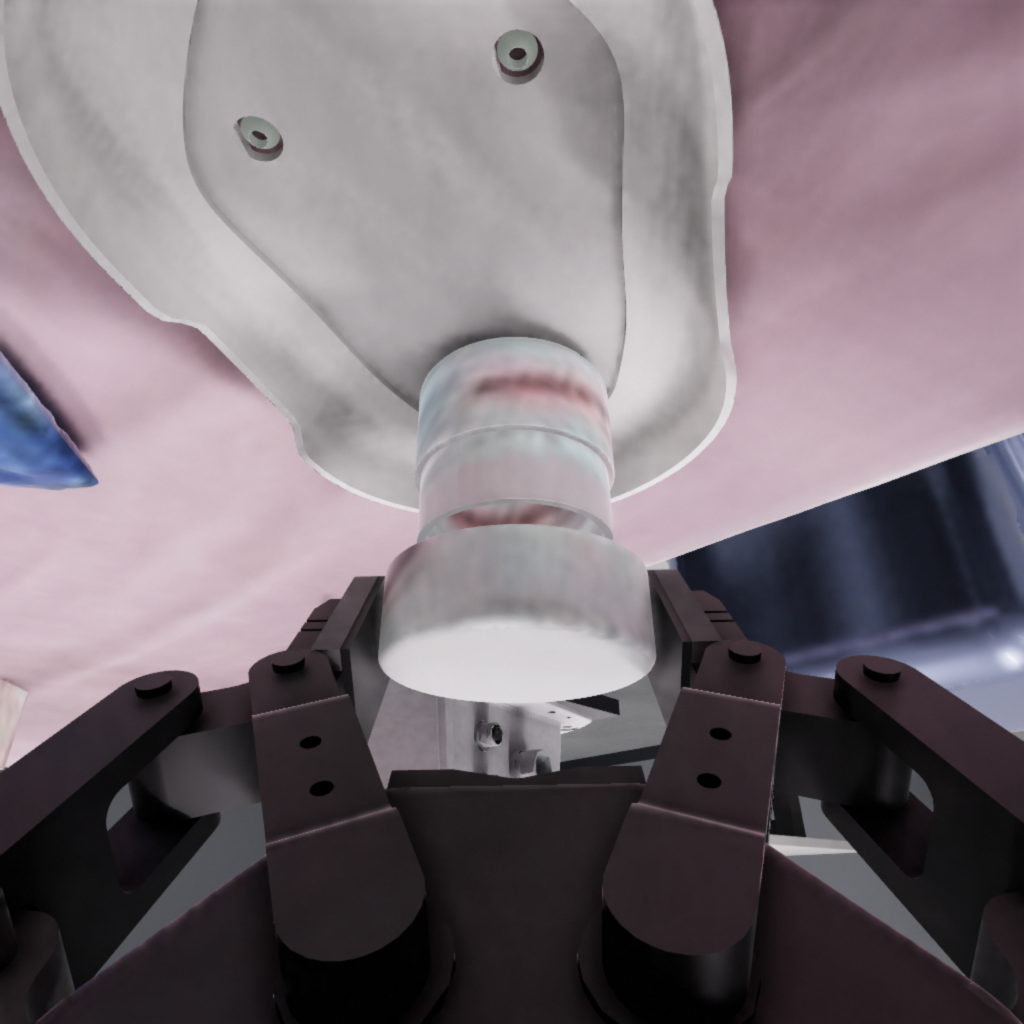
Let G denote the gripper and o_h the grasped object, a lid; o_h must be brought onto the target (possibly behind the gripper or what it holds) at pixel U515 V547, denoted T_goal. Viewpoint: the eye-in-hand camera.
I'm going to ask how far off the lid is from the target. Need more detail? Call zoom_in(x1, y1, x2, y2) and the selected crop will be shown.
zoom_in(320, 310, 690, 680)
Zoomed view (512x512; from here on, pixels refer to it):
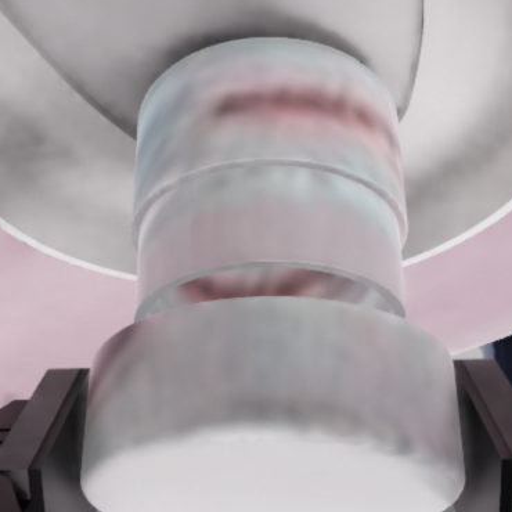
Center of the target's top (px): [270, 329]
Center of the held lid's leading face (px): [271, 378]
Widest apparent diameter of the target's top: 270 px
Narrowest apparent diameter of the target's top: 118 px
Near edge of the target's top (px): [269, 261]
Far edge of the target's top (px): [271, 381]
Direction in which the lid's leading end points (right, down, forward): [0.00, -0.88, 0.48]
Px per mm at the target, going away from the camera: 2.6
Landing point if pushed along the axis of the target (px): [270, 309]
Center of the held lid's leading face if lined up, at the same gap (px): [271, 396]
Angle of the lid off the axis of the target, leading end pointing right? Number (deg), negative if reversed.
0.4
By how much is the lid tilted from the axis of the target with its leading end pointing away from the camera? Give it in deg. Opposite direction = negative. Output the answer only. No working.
0.3
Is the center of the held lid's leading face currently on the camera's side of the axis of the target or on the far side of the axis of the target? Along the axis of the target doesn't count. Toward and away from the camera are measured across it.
Camera's side
